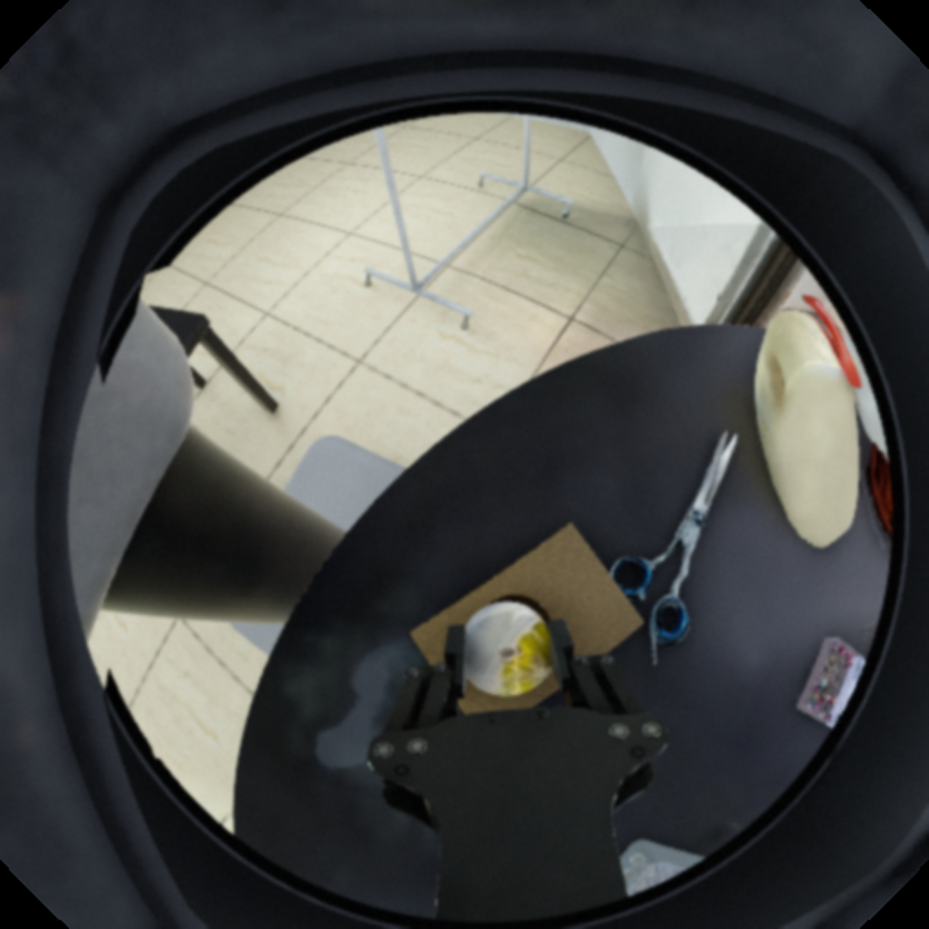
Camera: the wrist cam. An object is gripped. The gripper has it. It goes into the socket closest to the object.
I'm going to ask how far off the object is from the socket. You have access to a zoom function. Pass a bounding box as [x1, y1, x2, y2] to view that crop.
[400, 540, 590, 730]
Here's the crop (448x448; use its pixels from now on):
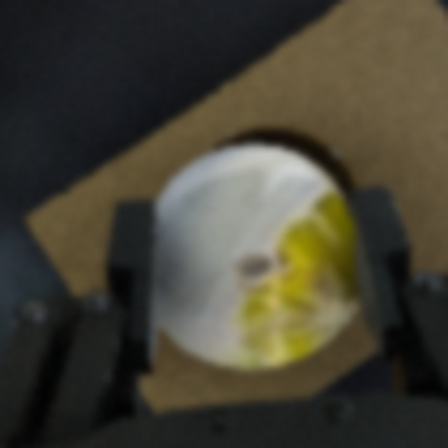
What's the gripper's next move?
Swing the object's tail end 15° toward the top of the picture, pivoting on its leading end. Shift the object 0.53 cm to the right and 0.35 cm toward the top of the picture. Then push it straight in.
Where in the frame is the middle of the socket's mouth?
(272, 219)
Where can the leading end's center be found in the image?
(250, 241)
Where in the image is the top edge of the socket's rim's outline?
(270, 124)
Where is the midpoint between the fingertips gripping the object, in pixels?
(254, 234)
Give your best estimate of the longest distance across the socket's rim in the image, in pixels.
191 px
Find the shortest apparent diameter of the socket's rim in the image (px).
184 px
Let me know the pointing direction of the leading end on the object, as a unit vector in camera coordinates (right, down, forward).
[0.04, 0.10, 0.99]
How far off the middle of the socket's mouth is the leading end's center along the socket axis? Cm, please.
Can't tell exactly from nearly end-on: about 0.40 to 2.70 cm. A look from the side would help.
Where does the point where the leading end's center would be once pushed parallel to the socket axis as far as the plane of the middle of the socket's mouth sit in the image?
(248, 236)
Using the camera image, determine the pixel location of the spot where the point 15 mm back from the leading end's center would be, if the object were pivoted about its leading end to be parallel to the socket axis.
(252, 247)
